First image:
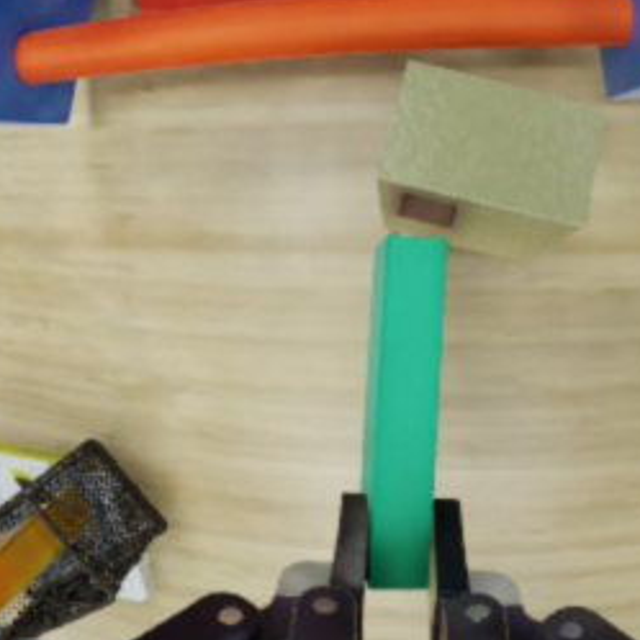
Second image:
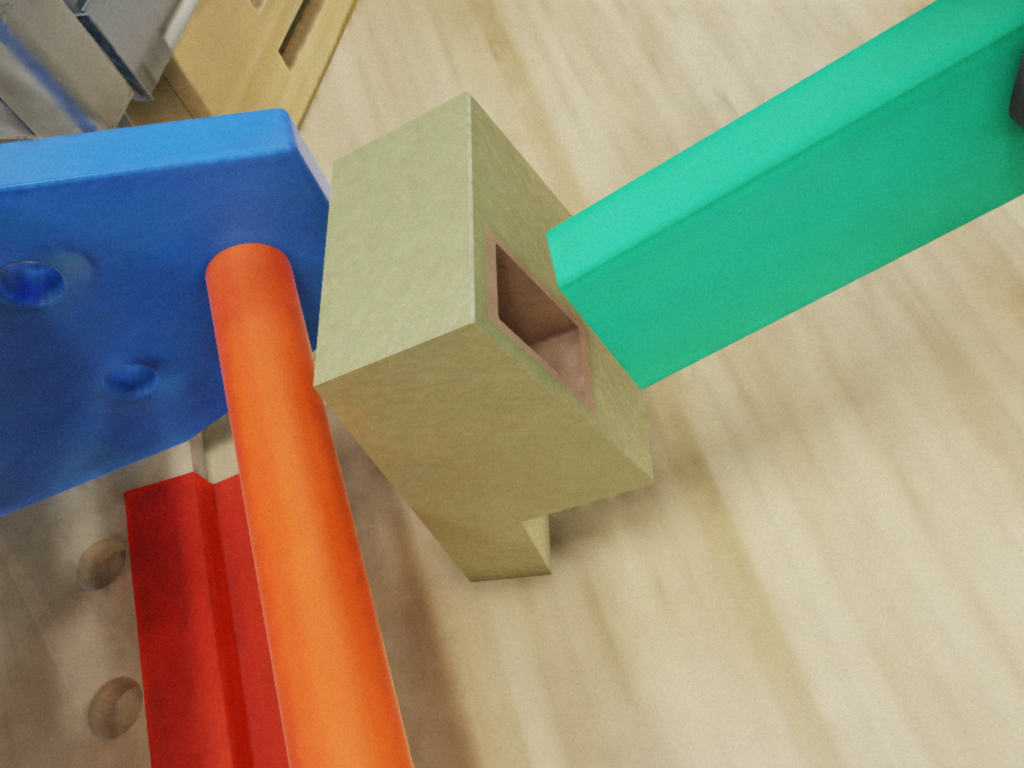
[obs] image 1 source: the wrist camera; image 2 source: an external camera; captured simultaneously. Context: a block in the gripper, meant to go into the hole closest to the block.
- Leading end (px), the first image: (408, 244)
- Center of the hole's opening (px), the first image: (425, 210)
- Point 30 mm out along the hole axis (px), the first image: (398, 318)
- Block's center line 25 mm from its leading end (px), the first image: (402, 338)
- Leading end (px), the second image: (593, 313)
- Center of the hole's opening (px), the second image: (542, 323)
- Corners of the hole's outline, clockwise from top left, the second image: (495, 242), (579, 327), (585, 398), (498, 318)
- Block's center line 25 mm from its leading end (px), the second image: (728, 239)
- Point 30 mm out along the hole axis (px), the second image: (703, 261)
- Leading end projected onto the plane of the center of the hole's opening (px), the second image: (541, 333)
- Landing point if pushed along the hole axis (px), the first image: (417, 208)

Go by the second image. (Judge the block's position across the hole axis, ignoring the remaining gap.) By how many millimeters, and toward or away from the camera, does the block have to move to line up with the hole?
2 mm away from the camera.

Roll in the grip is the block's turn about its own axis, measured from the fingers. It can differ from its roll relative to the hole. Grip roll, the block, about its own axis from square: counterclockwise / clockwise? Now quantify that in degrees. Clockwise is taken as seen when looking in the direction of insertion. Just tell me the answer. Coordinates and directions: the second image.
8° clockwise

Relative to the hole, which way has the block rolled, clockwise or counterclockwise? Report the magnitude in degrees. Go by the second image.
9° clockwise

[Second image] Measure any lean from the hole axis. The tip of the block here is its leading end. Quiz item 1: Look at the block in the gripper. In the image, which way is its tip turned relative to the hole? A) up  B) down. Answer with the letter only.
B

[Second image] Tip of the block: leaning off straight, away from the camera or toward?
Toward

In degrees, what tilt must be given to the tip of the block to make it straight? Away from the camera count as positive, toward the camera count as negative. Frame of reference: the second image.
+7°
